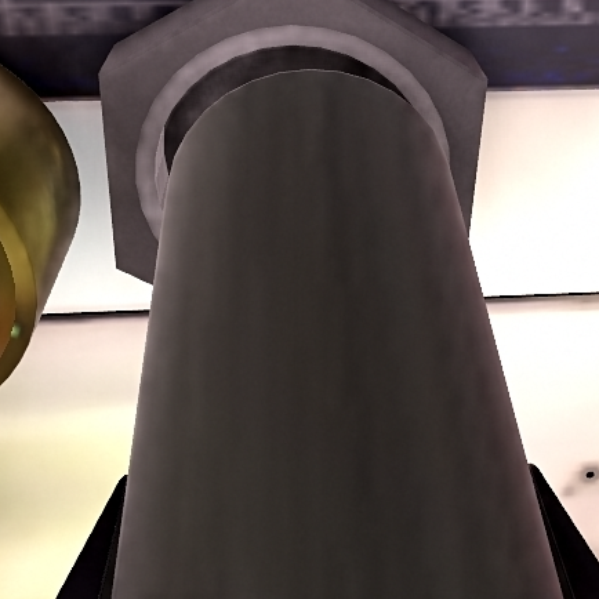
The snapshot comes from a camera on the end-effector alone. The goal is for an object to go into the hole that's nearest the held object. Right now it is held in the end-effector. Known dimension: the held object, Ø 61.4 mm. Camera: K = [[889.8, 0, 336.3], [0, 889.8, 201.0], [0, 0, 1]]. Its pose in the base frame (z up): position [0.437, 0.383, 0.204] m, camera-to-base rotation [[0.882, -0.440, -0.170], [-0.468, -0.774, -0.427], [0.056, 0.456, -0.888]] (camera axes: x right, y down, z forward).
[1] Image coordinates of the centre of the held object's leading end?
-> [310, 195]
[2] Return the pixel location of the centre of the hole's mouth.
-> [294, 178]
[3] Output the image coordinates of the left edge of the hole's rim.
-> [155, 185]
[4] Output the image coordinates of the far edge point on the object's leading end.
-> [315, 304]
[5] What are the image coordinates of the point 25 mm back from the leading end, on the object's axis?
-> [314, 261]
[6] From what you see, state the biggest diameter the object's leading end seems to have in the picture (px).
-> 278 px
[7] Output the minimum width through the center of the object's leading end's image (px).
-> 236 px
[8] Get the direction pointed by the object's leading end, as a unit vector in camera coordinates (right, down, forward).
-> [-0.06, -0.53, 0.85]
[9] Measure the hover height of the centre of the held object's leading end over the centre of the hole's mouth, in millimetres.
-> 7.2 mm
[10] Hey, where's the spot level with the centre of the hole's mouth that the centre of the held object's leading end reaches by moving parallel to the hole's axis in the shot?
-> [309, 181]
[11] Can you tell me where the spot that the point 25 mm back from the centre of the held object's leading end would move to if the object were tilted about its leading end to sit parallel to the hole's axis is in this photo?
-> [314, 252]
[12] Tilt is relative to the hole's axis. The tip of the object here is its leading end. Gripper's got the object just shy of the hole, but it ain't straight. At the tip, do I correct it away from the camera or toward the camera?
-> Away
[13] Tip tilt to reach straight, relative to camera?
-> 5° away from the camera.
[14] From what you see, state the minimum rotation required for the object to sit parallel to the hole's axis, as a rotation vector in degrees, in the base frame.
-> [-4, 2, 0]
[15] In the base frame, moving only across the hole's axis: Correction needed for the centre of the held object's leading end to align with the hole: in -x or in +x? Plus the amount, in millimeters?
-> -x, 2.7 mm
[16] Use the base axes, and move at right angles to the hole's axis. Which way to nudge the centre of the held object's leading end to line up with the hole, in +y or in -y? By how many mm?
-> +y, 2.2 mm
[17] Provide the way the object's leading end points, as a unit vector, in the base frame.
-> [0.04, 0.08, -1.00]
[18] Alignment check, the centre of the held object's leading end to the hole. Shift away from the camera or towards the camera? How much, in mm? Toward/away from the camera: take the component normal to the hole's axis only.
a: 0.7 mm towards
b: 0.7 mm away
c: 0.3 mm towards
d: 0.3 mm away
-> a
